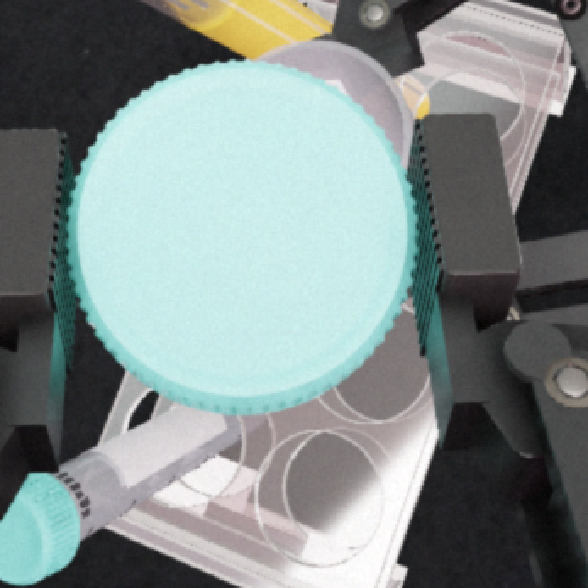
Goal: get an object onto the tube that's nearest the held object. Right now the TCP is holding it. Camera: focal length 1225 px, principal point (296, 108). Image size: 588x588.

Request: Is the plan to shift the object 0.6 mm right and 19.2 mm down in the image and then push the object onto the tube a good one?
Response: Not yet. That move goes the wrong way. Swing the object's top 14° left, pivoting on its lower end. Move the object 0.6 mm right and 19.2 mm up in the image. Then slide it straight on.
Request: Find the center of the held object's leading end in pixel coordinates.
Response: (242, 245)
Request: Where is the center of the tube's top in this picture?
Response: (309, 138)
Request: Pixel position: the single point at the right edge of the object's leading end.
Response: (406, 246)
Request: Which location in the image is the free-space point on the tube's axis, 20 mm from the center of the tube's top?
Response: (280, 103)
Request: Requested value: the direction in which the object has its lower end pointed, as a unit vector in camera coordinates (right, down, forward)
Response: [-0.05, 0.23, 0.97]
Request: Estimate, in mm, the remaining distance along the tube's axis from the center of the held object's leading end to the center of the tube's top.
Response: 36.7 mm
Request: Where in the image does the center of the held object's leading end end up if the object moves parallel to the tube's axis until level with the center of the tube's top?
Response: (305, 280)
